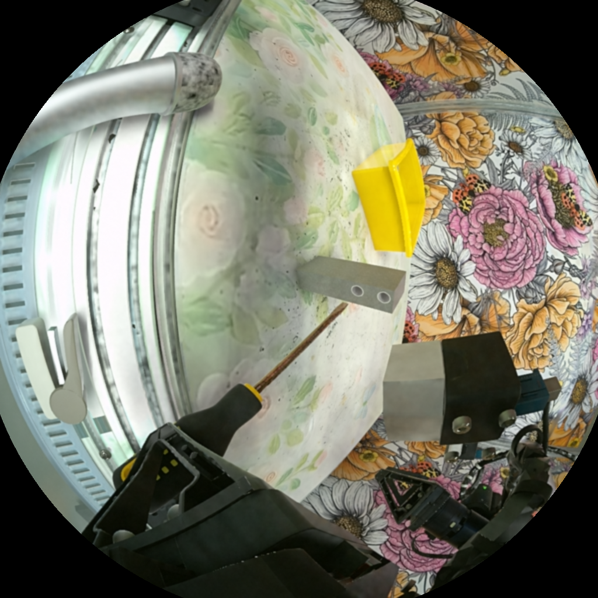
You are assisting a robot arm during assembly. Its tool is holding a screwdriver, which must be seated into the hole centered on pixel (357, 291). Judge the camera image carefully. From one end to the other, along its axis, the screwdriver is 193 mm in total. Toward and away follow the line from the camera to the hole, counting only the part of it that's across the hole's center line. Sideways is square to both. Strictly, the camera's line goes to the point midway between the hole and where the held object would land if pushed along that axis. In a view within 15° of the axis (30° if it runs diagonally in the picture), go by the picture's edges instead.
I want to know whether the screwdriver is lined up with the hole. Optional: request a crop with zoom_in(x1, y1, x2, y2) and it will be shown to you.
zoom_in(300, 250, 400, 350)
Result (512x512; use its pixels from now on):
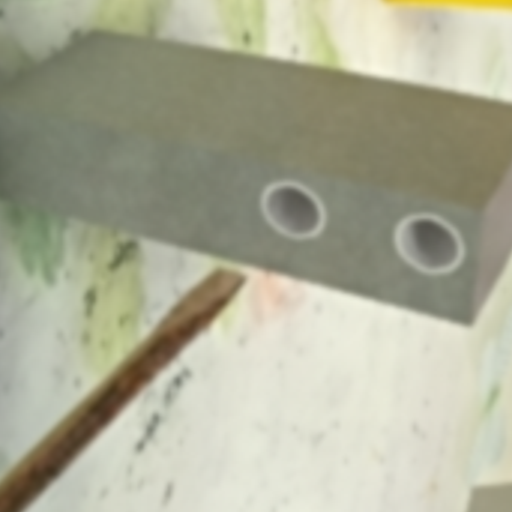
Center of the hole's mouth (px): (292, 210)
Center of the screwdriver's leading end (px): (232, 273)
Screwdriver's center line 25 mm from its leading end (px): (145, 362)
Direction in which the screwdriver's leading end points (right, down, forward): [0.62, -0.48, 0.62]
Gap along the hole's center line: 32.8 mm
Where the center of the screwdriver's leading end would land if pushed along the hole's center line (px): (320, 178)
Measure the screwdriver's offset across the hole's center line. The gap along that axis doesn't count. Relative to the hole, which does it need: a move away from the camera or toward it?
away
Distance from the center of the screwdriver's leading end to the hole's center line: 9.4 mm
